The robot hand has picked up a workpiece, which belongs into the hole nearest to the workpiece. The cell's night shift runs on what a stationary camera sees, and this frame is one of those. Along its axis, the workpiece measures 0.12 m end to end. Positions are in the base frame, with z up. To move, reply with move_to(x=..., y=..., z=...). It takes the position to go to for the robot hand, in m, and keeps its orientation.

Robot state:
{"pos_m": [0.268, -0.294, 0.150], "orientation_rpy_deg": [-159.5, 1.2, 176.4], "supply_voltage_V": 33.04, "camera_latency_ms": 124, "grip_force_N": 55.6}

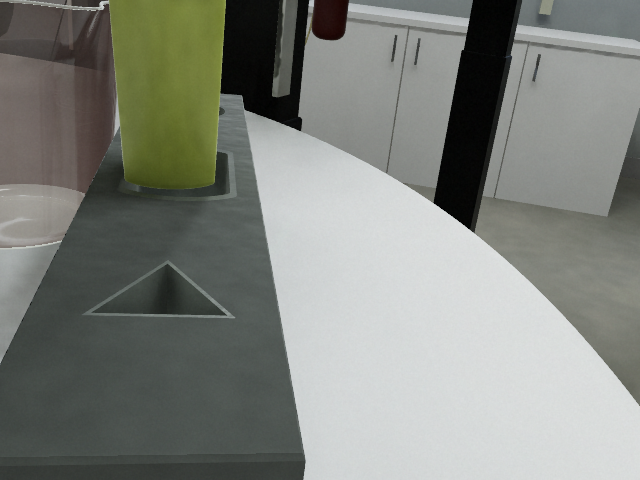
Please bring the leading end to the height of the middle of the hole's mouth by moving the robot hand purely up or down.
move_to(x=0.268, y=-0.294, z=0.149)

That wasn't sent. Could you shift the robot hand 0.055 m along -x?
move_to(x=0.213, y=-0.294, z=0.150)
